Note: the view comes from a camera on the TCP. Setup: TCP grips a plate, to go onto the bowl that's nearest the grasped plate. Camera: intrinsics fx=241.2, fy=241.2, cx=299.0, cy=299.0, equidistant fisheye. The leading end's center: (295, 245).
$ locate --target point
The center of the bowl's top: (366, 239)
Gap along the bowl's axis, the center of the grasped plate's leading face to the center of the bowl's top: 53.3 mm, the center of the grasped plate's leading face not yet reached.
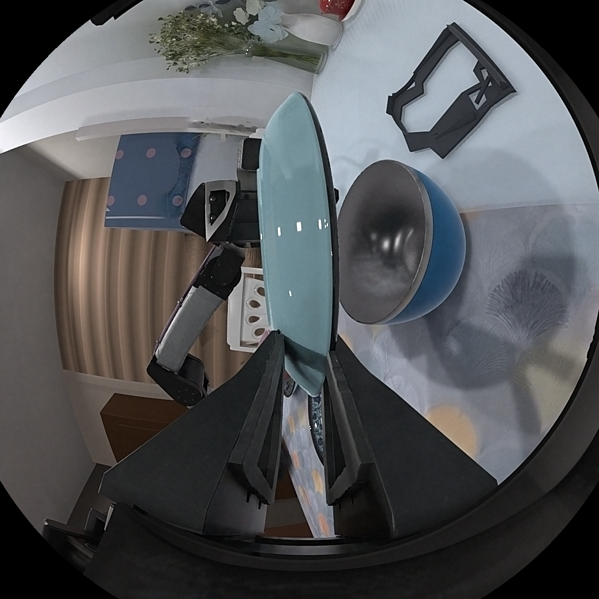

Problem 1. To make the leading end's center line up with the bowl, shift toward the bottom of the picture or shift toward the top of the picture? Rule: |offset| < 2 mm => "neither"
up
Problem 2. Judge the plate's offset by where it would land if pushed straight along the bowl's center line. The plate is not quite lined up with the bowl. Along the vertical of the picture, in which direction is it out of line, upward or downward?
Downward
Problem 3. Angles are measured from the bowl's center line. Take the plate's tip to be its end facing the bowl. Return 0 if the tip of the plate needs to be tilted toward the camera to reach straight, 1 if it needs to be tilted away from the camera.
1
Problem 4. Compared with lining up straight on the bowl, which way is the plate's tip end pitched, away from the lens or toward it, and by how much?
Toward the lens, 6°
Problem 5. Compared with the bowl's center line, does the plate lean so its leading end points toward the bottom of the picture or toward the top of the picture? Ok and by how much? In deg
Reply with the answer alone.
11 deg up
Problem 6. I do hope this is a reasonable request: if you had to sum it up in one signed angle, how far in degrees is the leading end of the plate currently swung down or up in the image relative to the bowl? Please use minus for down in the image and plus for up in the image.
+11°
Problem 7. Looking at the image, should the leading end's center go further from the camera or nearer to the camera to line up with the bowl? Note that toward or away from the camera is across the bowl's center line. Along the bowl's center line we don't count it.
further
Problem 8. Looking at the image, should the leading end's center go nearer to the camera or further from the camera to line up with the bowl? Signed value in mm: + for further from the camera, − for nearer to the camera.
6.8
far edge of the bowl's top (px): (333, 235)
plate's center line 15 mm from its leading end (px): (271, 246)
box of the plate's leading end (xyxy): [281, 92, 341, 395]
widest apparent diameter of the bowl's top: 167 px
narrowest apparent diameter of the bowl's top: 90 px
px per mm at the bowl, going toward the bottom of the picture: 1.4
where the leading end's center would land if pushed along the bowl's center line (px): (368, 255)
